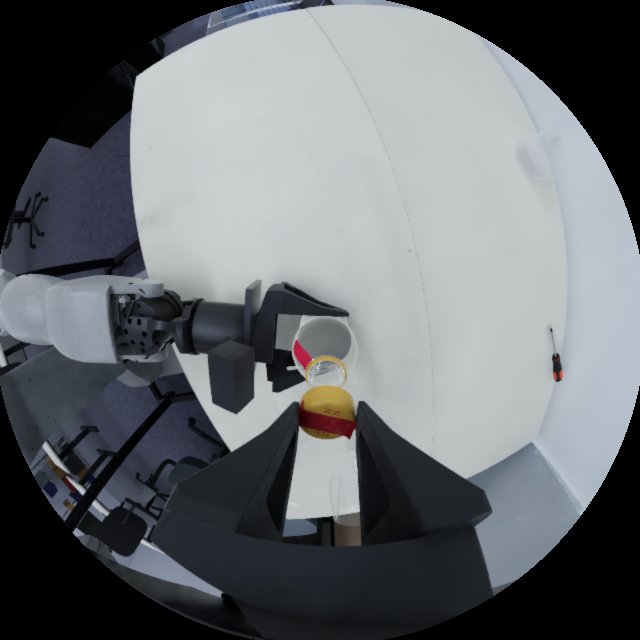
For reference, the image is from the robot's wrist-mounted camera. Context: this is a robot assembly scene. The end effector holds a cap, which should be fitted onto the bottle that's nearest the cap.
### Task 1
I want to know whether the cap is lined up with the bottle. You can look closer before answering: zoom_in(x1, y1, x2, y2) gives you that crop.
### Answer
zoom_in(260, 340, 380, 460)
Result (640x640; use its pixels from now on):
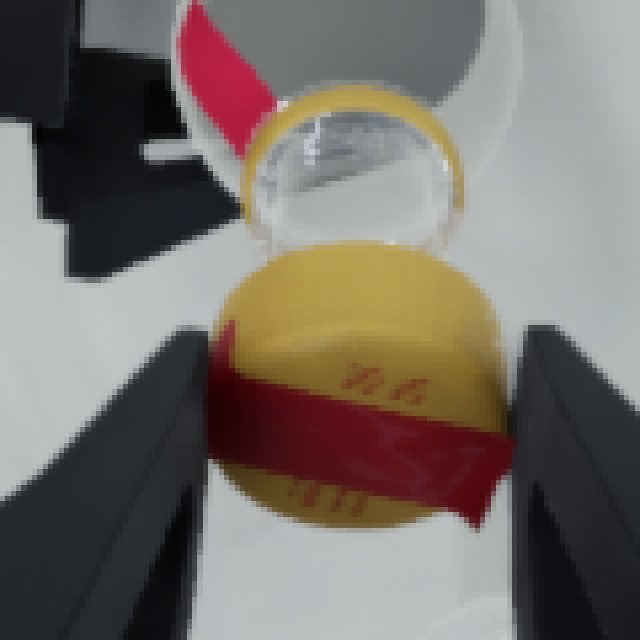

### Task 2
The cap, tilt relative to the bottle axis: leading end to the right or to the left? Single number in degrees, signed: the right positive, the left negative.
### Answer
2

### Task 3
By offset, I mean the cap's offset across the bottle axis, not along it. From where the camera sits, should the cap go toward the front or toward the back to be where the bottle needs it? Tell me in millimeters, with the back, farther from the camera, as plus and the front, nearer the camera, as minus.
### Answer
+8.4 mm

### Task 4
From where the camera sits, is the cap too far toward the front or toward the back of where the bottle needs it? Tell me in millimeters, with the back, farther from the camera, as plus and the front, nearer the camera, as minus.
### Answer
-8.4 mm
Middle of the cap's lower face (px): [357, 353]
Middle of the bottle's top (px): [355, 245]
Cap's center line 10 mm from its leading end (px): [356, 423]
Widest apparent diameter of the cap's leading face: 291 px
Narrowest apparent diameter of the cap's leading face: 206 px
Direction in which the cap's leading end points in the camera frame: [0.04, -0.37, 0.93]
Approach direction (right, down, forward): [0.01, -0.28, 0.96]
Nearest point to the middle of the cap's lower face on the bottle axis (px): [360, 413]
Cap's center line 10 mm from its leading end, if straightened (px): [359, 416]
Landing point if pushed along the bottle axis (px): [353, 190]
